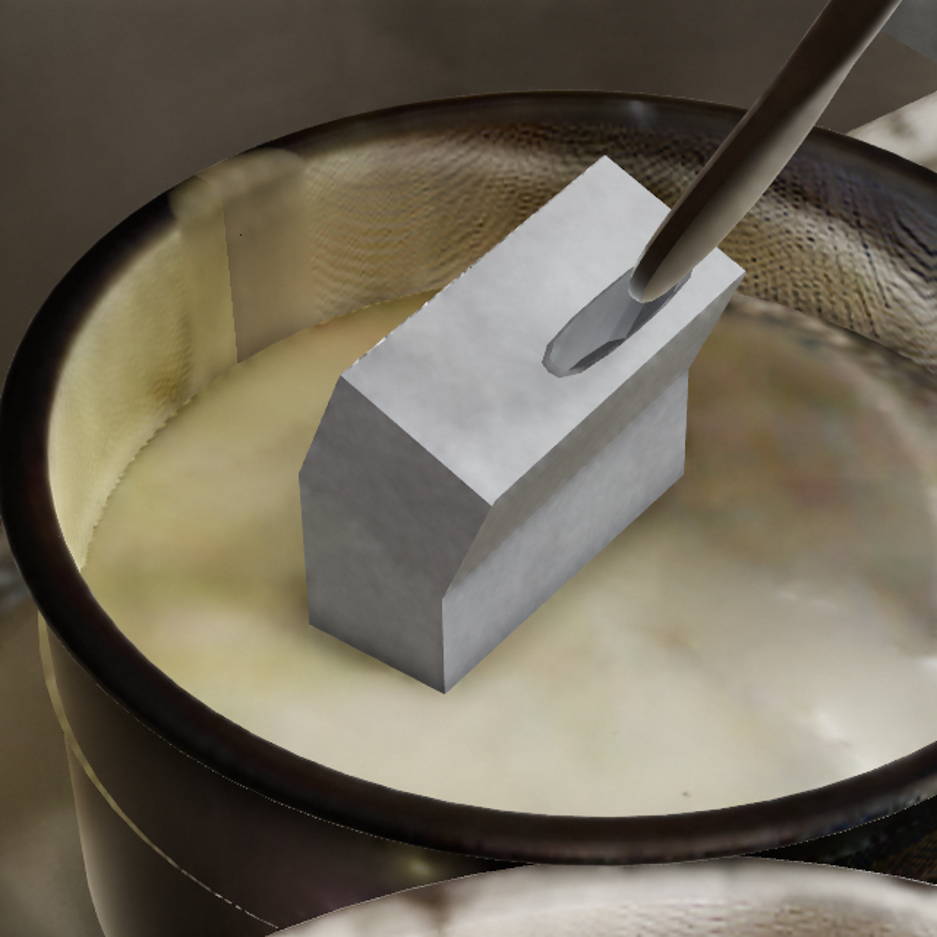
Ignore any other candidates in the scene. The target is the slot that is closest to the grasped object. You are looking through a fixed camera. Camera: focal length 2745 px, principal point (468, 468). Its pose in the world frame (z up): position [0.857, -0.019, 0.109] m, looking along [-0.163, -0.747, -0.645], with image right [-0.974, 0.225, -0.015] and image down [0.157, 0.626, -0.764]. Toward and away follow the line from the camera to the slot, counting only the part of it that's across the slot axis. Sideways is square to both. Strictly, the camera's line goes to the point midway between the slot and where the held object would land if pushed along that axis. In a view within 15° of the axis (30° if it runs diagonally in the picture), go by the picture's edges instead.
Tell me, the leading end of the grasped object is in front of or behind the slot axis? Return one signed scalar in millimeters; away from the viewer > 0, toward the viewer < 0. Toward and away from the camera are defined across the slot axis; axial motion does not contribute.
-12.9
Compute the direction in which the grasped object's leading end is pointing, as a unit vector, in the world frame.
[0.28, -0.38, -0.88]
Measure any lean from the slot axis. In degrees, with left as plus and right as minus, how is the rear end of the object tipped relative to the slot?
-5°
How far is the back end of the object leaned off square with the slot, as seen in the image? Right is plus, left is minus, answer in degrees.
5°
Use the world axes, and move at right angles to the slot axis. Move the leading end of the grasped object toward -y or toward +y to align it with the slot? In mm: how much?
-y, 12.1 mm
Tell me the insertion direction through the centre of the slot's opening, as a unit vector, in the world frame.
[0.22, -0.32, -0.92]
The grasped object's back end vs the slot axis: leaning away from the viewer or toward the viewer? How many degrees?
Toward, 1 deg
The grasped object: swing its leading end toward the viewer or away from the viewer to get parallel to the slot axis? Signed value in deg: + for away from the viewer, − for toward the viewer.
-1
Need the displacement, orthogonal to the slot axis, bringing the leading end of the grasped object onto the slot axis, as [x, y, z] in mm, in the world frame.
[-4.7, -12.1, 3.1]
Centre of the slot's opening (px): (620, 310)
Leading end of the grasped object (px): (659, 282)
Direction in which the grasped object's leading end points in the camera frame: [-0.35, 0.48, 0.80]
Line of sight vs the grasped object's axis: 42 deg
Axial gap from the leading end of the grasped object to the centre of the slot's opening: 26.3 mm
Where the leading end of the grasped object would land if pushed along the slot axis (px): (612, 366)
